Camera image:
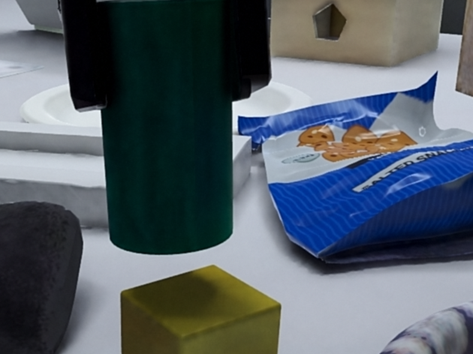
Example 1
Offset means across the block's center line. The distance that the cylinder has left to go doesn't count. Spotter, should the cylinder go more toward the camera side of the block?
Yes
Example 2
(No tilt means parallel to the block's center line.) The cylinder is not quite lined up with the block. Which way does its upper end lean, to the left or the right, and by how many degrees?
To the left, 2°
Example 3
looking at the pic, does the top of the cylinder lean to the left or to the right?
left
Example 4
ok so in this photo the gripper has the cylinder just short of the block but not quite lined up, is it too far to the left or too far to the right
too far to the left
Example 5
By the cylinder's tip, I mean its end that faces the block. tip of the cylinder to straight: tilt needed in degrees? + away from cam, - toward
+4°
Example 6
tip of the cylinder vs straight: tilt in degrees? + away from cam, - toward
-4°
